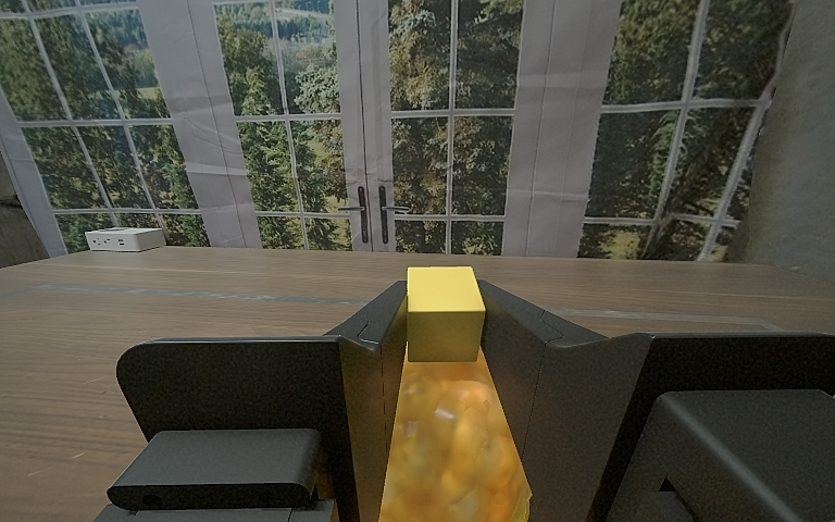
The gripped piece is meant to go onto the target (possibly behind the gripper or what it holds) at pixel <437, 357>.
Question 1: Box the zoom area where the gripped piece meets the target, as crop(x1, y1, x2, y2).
crop(390, 250, 530, 390)
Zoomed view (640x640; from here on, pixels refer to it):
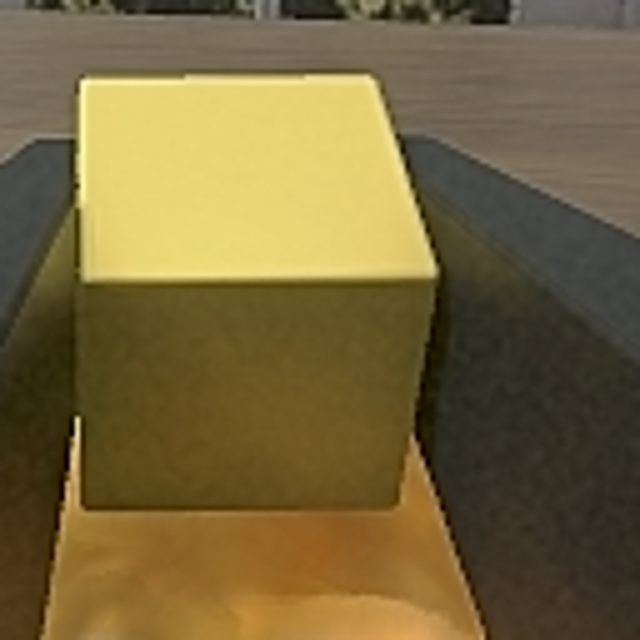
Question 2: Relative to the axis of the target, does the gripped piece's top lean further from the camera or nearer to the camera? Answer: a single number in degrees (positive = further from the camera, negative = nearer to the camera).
-15
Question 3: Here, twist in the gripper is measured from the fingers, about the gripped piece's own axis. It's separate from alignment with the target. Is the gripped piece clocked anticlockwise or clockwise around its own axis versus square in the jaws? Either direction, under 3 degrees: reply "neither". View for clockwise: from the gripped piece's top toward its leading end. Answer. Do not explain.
neither
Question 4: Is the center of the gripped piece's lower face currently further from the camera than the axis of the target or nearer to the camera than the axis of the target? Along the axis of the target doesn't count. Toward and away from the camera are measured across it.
further
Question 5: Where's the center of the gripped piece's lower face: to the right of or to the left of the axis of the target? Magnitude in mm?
right, 0.7 mm
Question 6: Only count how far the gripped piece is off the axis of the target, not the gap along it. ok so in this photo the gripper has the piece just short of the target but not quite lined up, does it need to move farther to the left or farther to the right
farther to the left
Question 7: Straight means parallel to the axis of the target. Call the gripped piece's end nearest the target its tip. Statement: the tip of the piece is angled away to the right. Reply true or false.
false
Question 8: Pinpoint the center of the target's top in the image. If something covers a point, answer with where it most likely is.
[217, 491]
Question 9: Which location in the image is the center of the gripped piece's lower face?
[227, 394]
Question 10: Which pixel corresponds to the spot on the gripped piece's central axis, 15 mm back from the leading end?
[236, 261]
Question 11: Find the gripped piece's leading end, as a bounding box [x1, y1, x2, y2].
[79, 293, 400, 516]
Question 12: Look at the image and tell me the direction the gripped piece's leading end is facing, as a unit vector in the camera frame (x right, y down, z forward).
[0.00, 0.84, 0.54]
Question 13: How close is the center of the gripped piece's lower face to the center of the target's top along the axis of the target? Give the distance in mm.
5.5 mm
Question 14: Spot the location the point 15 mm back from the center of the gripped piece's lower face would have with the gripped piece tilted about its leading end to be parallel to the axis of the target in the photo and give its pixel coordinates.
[229, 233]
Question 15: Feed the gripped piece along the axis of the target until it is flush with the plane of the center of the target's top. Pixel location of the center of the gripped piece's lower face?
[226, 450]
